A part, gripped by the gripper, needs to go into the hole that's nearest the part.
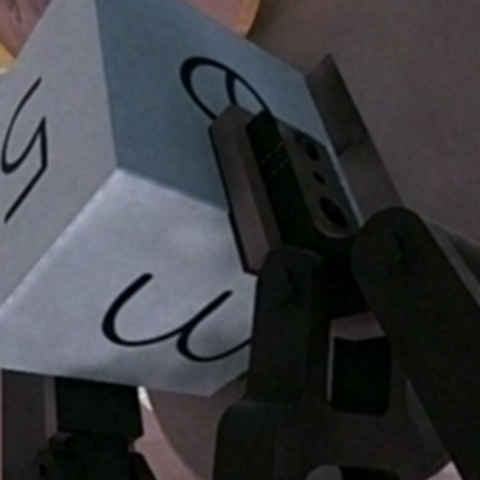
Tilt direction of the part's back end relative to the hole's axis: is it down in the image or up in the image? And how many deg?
1° up
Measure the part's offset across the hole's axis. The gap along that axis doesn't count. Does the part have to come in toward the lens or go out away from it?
in
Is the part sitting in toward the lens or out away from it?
out
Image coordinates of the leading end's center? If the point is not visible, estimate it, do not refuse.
(256, 232)
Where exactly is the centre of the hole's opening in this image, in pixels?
(284, 215)
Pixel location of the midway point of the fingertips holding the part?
(159, 232)
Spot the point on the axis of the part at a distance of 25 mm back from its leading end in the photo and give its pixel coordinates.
(185, 206)
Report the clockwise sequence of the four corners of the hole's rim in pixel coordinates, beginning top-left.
(329, 51), (426, 251), (238, 383), (194, 192)
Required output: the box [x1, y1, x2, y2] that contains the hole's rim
[194, 51, 426, 383]
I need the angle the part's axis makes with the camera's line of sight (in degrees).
51
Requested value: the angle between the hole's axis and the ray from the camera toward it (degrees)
49
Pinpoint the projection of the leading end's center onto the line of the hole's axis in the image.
(271, 210)
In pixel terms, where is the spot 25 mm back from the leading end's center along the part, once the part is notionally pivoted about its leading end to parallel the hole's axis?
(184, 208)
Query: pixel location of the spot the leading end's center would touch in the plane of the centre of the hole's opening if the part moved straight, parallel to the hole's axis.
(270, 237)
